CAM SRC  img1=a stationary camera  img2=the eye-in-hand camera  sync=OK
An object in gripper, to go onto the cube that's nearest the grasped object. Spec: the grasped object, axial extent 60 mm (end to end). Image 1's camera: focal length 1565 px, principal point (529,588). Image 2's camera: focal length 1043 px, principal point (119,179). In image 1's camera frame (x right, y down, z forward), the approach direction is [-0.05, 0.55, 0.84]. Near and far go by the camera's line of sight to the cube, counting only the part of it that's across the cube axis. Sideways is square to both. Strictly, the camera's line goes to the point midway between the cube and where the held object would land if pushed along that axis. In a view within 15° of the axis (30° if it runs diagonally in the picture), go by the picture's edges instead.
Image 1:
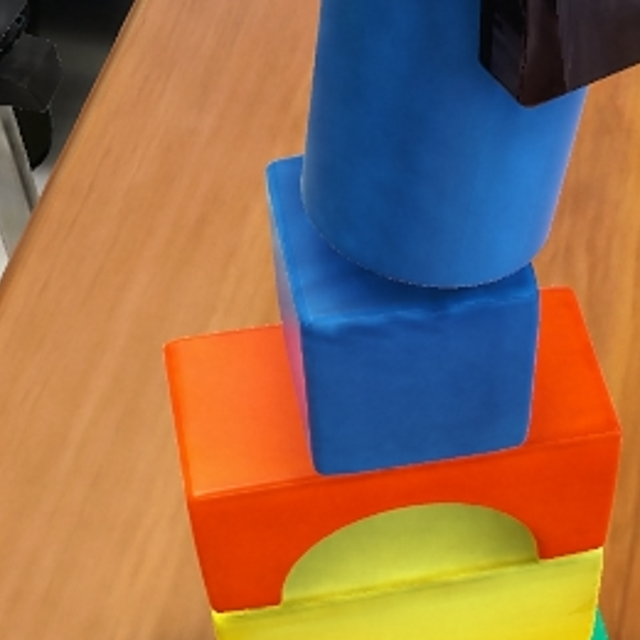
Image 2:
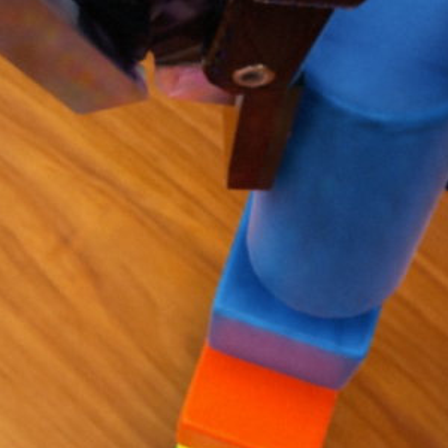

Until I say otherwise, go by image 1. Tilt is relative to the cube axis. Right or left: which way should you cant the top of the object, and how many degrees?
Left, 8.3 degrees

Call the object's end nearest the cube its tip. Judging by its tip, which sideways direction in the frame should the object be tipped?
Right

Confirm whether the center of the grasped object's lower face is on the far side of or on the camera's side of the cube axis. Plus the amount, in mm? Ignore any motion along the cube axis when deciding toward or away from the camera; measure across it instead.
camera's side, 1.3 mm

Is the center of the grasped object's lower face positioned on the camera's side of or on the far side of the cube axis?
camera's side

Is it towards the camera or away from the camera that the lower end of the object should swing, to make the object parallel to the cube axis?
away

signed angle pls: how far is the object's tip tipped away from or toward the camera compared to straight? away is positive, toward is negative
-3.8°
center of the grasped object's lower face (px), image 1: (426,206)
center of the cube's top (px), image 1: (399,221)
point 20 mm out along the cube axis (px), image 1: (395,89)
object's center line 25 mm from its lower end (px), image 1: (458,24)
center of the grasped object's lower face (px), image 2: (327,244)
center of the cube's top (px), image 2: (310,262)
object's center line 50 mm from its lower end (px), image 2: (378,81)
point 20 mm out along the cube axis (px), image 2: (325,226)
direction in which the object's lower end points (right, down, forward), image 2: [0.02, 0.52, 0.85]
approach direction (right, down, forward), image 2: [0.04, 0.38, 0.92]
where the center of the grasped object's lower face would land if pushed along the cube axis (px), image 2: (324,251)
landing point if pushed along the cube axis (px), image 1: (426,229)

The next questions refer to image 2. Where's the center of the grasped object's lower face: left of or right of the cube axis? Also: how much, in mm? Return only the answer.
right, 1.6 mm

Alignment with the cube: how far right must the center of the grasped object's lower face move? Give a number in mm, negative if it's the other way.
-1.6
